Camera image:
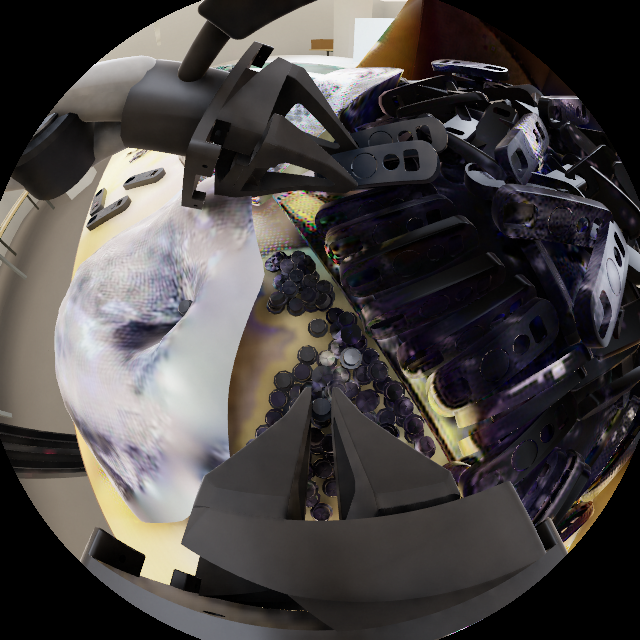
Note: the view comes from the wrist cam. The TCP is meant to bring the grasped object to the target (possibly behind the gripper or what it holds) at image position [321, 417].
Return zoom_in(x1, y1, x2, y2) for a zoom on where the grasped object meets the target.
zoom_in(270, 340, 370, 440)
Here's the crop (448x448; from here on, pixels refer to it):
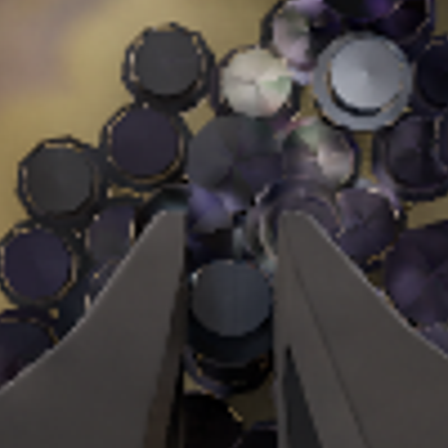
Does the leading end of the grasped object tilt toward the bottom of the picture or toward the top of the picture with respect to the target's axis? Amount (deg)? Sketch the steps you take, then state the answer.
Leading end at [229, 314]
10 mm back along its center line: [232, 279]
If it were straight, that would be at [228, 312]
The difference has a component of 33.2 px toward the top of the picture
At about 9.19 px/mm, that's 33.2 / 9.19 = 3.6 mm
Its back end leans asin(3.6 / 10) = 21° that way, so its leading end points toward the bottom of the picture
Answer: 21° down
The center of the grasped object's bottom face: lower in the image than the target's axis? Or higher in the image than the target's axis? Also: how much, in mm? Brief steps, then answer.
Leading end at [229, 314], target at [229, 348]
Gap along the axis ≈ 10.2 mm
Pushed straight on, it lands at [229, 315]
Its miss has a component of 32.7 px toward the top of the picture
Scale that way ≈ 7.84 px/mm
Offset = 32.7 / 7.84 = 4.2 mm
Answer: 4.2 mm higher
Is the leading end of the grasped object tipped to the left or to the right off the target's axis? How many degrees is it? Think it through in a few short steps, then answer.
Leading end at [229, 314]
10 mm back along its center line: [232, 279]
If it were straight, that would be at [228, 312]
The difference has a component of 4.1 px to the right
At about 9.4 px/mm, that's 4.1 / 9.4 = 0.4 mm
Its back end leans asin(0.4 / 10) = 2° that way, so its leading end points to the left
Answer: 2° left
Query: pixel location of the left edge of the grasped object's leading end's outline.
[172, 313]
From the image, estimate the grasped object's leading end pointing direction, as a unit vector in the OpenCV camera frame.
[-0.03, 0.70, 0.72]
